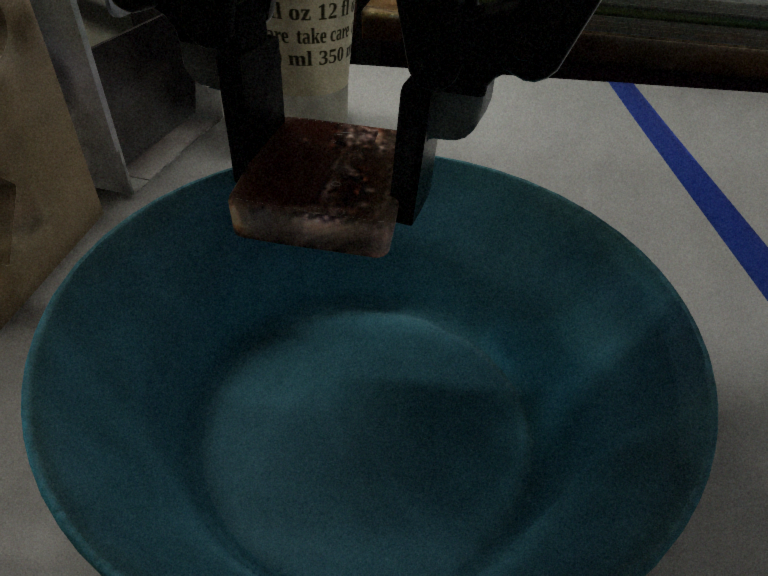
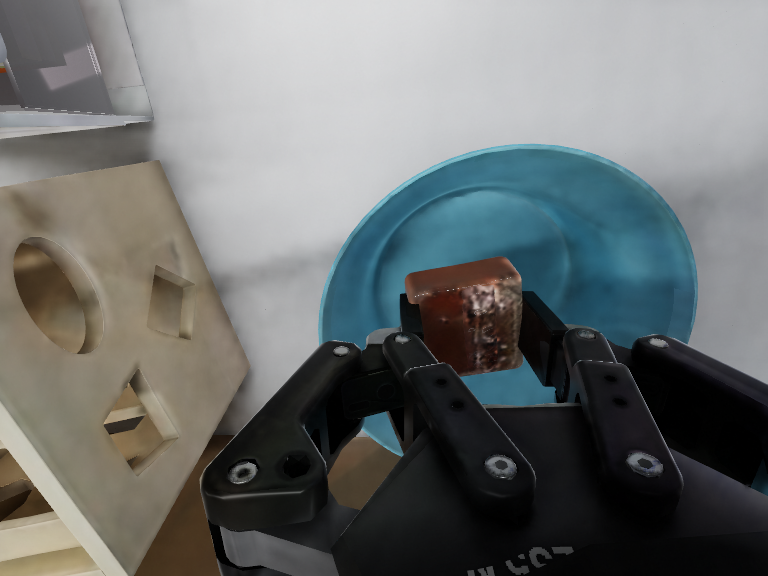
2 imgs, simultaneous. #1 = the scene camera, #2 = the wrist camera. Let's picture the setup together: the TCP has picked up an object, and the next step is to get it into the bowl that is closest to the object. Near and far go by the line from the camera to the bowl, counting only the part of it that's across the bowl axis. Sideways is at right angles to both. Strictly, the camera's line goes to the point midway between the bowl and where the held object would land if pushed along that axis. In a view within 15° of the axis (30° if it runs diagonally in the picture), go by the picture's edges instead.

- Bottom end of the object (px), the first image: (327, 201)
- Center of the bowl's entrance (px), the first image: (378, 296)
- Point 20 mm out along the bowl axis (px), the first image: (382, 239)
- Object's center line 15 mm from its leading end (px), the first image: (325, 157)
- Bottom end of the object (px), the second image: (459, 311)
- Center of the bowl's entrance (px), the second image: (503, 338)
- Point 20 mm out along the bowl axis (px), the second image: (515, 361)
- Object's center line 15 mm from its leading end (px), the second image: (465, 330)
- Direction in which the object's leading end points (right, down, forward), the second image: [0.00, -0.43, 0.90]
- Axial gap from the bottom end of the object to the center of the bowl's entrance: 13 mm
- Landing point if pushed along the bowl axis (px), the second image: (454, 299)
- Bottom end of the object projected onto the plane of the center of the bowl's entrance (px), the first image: (328, 237)
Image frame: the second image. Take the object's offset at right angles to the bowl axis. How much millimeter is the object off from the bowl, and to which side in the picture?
13 mm to the left
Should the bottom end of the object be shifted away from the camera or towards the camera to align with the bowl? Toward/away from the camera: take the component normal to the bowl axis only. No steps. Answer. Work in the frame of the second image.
Away
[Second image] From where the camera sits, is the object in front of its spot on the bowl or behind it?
in front
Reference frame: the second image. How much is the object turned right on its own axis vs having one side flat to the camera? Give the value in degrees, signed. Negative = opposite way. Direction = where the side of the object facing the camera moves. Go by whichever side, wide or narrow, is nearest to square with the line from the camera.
10
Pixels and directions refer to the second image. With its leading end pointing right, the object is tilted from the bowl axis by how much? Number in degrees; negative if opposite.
1
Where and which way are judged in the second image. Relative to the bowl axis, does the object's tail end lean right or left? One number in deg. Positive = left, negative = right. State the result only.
1
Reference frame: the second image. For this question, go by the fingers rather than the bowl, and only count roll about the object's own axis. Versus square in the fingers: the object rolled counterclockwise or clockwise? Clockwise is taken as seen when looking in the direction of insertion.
Counterclockwise
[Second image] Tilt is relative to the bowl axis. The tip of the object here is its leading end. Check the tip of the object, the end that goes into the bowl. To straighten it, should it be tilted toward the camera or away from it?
Away from it
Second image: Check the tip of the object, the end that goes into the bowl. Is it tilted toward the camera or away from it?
Toward the camera
